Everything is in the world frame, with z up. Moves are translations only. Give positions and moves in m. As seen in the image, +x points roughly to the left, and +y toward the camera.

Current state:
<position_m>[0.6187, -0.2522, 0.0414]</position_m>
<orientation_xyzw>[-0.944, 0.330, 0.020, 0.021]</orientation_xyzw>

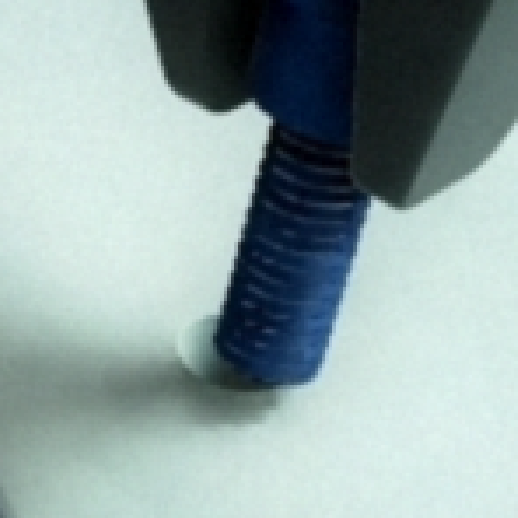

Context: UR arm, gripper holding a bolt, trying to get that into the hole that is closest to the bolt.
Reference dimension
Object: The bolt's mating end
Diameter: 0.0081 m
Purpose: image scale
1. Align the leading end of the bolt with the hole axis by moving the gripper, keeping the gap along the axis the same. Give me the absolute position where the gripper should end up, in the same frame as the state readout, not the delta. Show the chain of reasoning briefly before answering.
Now at [0.6187, -0.2522, 0.0414]
Move by [0.0017, -0.0040, 0.0000]
x: 0.6187 + 0.0017 = 0.6204
y: -0.2522 - 0.0040 = -0.2562
z: 0.0414 + 0.0000 = 0.0414
Answer: [0.6204, -0.2562, 0.0414]
